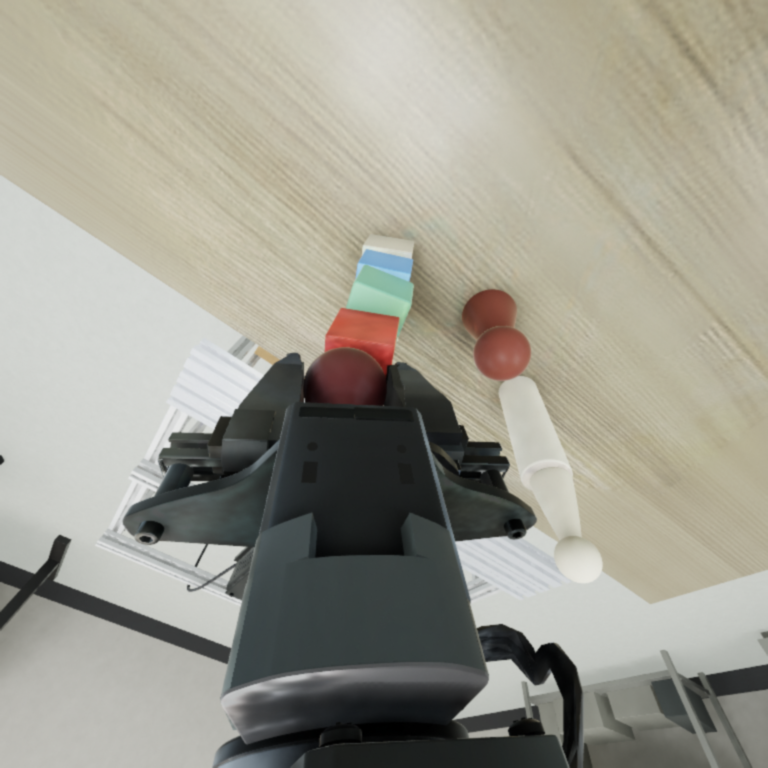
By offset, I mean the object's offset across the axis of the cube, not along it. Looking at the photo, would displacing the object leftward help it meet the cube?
No
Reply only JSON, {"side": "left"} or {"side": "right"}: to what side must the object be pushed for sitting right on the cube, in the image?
{"side": "right"}
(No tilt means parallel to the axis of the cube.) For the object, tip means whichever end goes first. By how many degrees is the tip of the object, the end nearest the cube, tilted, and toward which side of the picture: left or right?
10.4° to the left
